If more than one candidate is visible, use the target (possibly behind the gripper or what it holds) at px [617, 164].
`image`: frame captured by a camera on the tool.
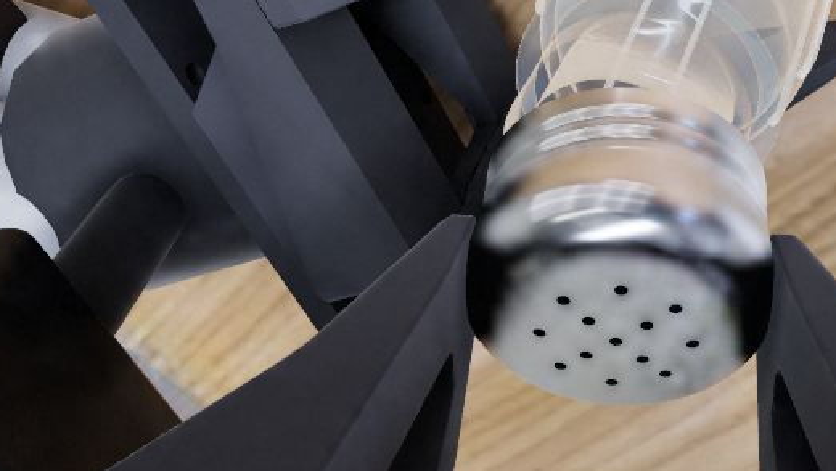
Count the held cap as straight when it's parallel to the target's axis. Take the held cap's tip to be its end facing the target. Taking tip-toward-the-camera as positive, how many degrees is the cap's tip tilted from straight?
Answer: 4.3 degrees
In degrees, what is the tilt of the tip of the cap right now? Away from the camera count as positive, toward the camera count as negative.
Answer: -4.3°
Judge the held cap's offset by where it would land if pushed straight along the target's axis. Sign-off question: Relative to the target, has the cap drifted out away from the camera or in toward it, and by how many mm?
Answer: In toward the camera, 0.9 mm
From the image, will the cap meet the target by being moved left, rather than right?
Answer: Yes
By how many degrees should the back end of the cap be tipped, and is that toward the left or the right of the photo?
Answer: 13.2°, toward the left.
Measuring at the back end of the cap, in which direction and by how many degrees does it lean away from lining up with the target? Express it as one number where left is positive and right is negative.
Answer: -13.2°
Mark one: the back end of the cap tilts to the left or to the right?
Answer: right
